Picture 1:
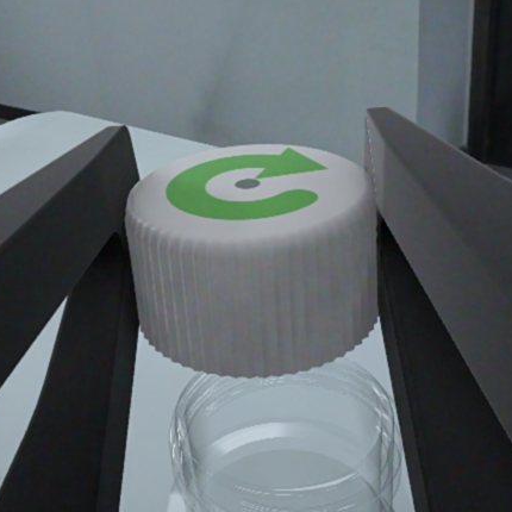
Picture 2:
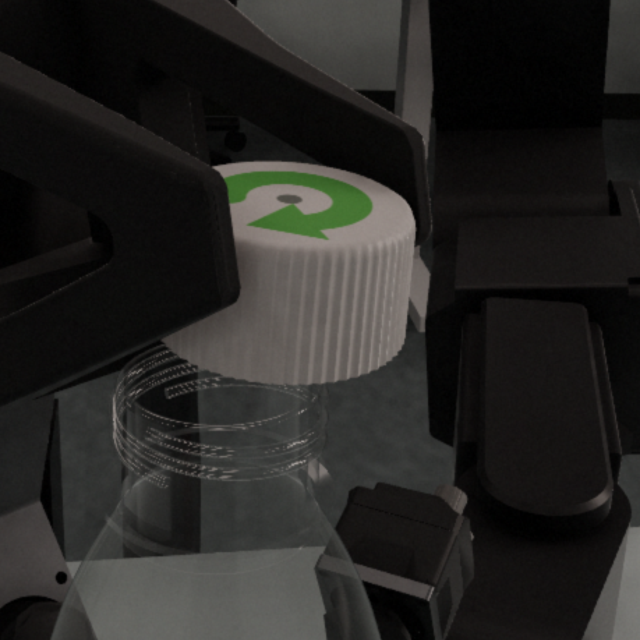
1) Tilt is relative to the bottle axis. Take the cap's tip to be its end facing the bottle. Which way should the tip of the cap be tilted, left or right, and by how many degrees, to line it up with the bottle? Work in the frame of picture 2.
Right, 2 degrees
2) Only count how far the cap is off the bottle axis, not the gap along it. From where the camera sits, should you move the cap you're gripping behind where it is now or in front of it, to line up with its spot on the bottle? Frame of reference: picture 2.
Behind
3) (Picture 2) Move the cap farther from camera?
Yes
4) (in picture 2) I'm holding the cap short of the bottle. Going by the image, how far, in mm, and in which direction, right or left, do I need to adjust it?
7.7 mm, left
